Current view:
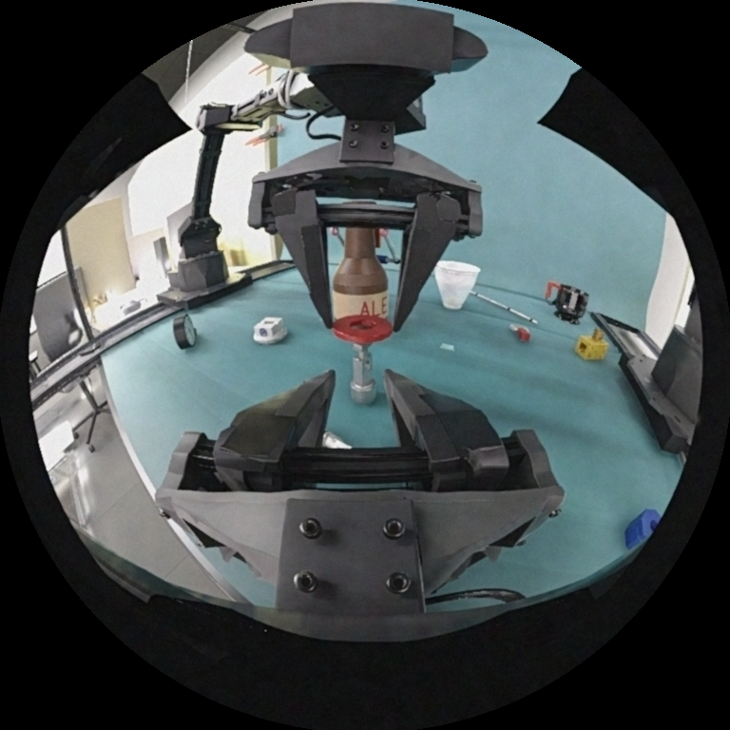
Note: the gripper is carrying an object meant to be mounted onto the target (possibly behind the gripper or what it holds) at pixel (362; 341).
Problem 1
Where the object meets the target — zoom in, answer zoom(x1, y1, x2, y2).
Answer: zoom(310, 290, 410, 390)
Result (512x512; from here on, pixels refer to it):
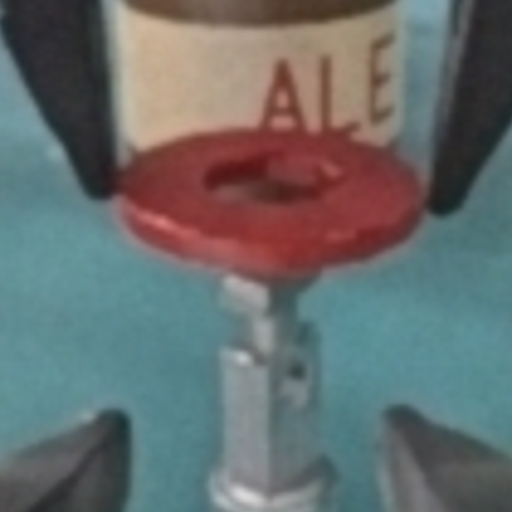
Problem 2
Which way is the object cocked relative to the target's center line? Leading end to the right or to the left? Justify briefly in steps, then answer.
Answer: Leading end at (269, 208)
10 mm back along its center line: (271, 142)
If it were straight, that would be at (268, 143)
The difference has a component of 2.6 px to the right
At about 7.23 px/mm, that's 2.6 / 7.23 = 0.4 mm
Its upper end leans asin(0.4 / 10) = 2° that way, so its leading end points to the left
Answer: Left
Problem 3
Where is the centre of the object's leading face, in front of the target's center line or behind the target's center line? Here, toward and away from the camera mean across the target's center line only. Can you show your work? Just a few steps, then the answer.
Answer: Leading end at (269, 208), target at (270, 266)
Gap along the axis ≈ 12.3 mm
Pushed straight on, it lands at (271, 284)
Its miss has a component of 18.6 px toward the viewer
Scale that way ≈ 3.17 px/mm
Offset = 18.6 / 3.17 = 5.9 mm
Answer: In front
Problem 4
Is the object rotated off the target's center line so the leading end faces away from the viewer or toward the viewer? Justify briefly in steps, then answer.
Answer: Leading end at (269, 208)
10 mm back along its center line: (271, 142)
If it were straight, that would be at (268, 143)
The difference has a component of 0.9 px away from the viewer
At about 2.72 px/mm, that's 0.9 / 2.72 = 0.3 mm
Its upper end leans asin(0.3 / 10) = 2° that way, so its leading end points toward the viewer
Answer: Toward
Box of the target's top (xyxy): [223, 243, 316, 290]
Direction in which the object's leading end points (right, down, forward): [-0.02, 0.86, 0.51]
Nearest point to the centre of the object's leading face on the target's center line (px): (269, 191)
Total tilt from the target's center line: 3°
